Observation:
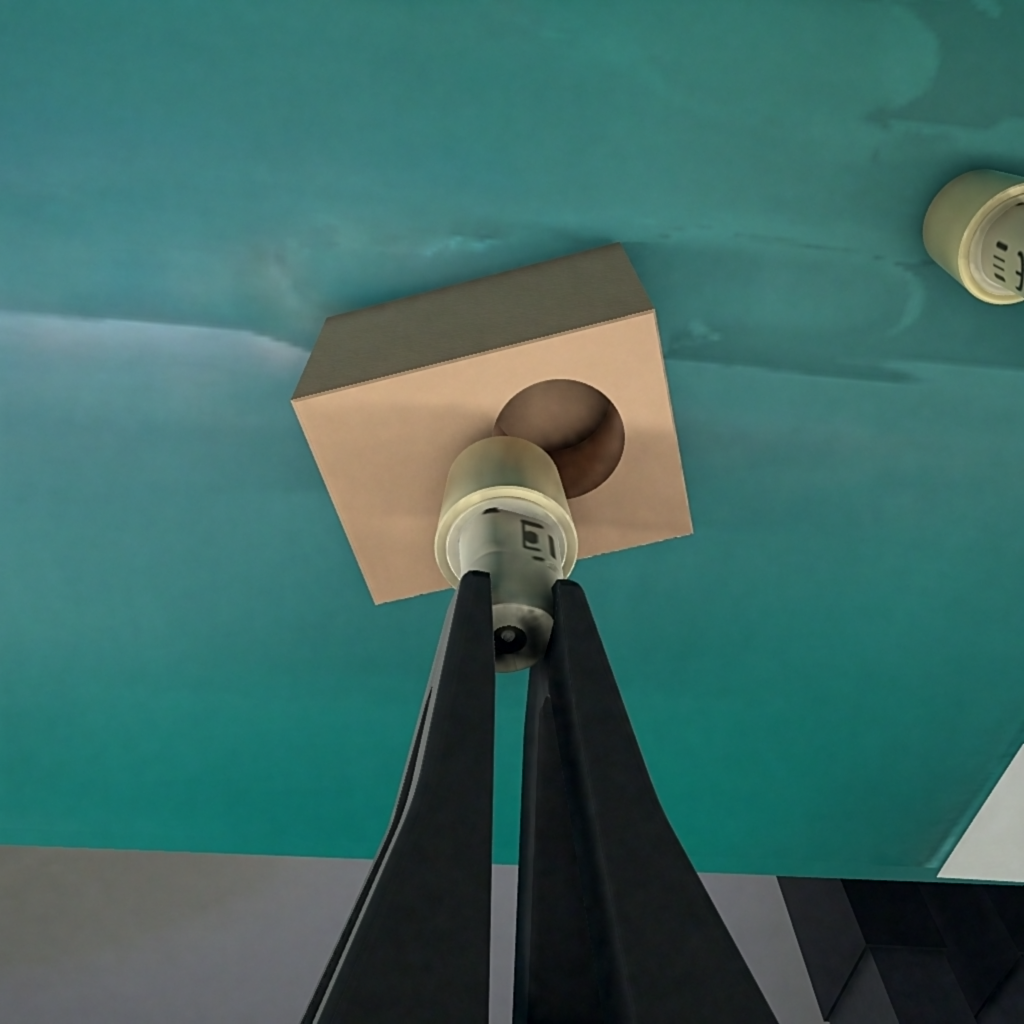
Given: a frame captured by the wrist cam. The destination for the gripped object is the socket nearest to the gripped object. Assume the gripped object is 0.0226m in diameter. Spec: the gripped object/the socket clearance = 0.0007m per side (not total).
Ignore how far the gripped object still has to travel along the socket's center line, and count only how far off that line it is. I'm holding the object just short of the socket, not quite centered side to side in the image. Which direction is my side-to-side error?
Leftward.

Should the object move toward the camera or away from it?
toward
